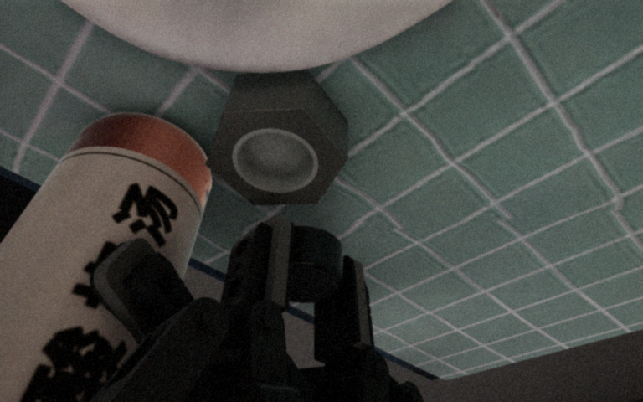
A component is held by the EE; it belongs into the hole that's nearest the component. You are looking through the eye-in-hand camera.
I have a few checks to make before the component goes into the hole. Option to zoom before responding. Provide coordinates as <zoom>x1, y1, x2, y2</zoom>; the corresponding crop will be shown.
<zoom>190, 90, 440, 340</zoom>
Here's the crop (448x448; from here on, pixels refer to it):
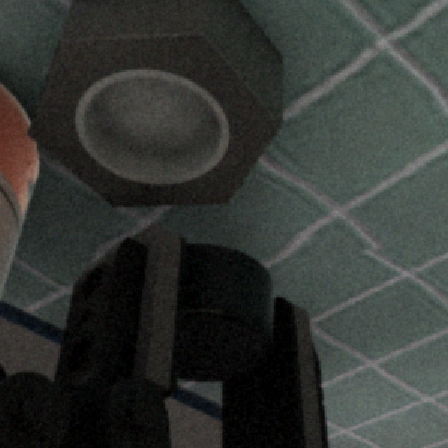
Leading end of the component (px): (205, 285)
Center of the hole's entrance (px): (152, 131)
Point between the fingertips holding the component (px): (205, 309)
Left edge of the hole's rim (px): (83, 122)
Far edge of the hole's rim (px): (149, 178)
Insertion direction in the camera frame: [0.04, -0.74, 0.67]
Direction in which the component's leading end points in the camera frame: [0.05, -0.74, 0.67]
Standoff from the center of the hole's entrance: 27 mm
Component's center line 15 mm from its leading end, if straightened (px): (200, 343)
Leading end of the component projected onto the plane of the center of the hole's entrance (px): (213, 196)
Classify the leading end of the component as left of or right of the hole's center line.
Right
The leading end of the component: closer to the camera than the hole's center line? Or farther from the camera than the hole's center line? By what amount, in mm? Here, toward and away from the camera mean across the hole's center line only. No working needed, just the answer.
Farther, 19 mm
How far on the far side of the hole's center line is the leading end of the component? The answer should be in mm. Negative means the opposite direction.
19
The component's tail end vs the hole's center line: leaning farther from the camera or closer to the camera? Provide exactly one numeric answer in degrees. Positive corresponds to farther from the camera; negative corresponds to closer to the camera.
0
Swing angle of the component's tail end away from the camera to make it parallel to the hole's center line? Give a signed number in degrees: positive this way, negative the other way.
0
